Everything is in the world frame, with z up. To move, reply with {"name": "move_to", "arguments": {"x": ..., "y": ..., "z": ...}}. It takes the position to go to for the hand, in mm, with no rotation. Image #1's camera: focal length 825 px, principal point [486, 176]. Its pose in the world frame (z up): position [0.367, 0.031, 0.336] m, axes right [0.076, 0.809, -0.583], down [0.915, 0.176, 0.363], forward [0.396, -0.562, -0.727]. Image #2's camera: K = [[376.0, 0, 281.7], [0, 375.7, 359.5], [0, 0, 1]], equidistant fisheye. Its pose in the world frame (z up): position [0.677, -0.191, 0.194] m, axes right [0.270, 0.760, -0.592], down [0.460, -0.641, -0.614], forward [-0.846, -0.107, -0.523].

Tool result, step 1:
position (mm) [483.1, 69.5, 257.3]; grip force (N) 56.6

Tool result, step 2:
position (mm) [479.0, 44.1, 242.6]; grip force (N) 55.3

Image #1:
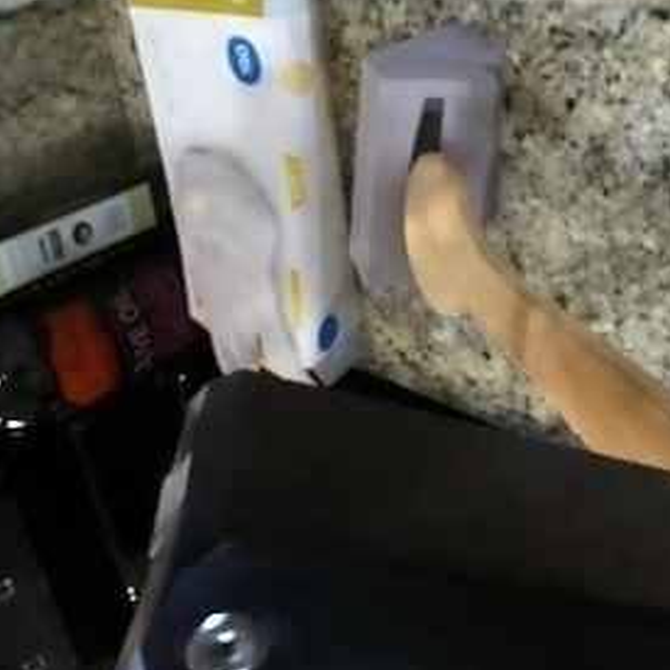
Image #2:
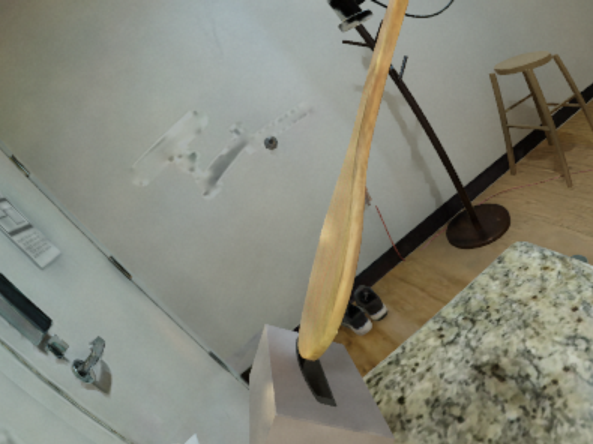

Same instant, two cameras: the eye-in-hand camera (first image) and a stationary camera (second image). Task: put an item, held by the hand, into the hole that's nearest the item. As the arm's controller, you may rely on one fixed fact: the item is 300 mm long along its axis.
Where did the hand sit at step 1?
[483.1, 69.5, 257.3]
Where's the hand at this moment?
[479.0, 44.1, 242.6]
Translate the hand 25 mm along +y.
{"name": "move_to", "arguments": {"x": 479.0, "y": 69.1, "z": 242.6}}
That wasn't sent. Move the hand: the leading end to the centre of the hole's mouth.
{"name": "move_to", "arguments": {"x": 470.3, "y": 42.9, "z": 230.5}}
